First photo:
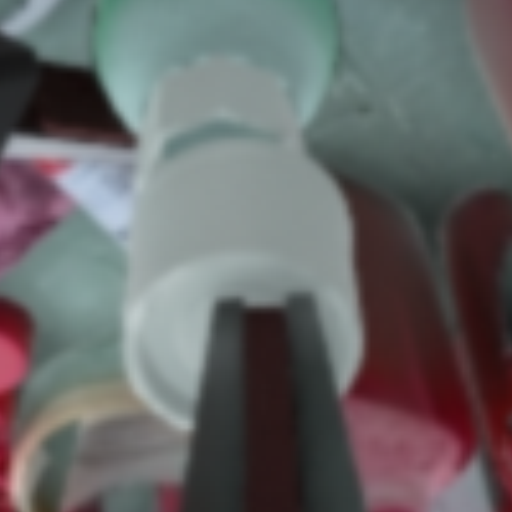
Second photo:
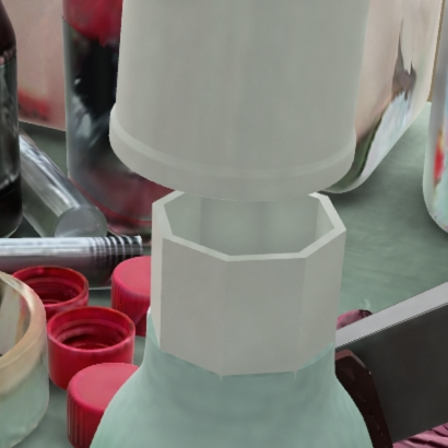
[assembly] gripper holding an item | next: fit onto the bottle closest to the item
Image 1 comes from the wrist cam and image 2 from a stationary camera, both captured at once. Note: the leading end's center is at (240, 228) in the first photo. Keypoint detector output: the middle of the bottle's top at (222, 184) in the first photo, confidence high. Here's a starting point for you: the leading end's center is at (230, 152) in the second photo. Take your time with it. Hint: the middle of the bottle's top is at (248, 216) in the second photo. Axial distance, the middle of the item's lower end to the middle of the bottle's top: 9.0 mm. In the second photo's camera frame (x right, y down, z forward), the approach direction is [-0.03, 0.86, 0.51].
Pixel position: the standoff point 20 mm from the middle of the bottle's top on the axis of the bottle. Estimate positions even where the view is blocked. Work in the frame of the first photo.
(225, 270)
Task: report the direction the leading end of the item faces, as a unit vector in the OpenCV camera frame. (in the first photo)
[-0.03, -0.43, 0.90]
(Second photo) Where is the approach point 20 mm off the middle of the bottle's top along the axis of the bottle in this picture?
(257, 70)
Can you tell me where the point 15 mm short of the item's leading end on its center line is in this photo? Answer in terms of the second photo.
(242, 40)
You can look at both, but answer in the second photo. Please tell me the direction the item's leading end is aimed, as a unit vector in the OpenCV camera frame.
[-0.08, 0.85, 0.53]
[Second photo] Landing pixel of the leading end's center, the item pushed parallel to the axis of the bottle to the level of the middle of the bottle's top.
(227, 215)
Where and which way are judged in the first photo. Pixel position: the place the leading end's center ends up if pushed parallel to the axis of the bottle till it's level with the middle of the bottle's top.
(237, 192)
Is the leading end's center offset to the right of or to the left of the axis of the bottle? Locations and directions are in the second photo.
Left
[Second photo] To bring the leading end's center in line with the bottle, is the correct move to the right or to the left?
Right
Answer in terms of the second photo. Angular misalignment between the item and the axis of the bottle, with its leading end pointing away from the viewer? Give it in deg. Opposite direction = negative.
1.3
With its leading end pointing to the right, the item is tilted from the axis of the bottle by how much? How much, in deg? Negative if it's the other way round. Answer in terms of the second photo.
-2.5
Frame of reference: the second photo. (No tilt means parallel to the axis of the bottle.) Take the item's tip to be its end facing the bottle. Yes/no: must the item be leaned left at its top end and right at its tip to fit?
yes
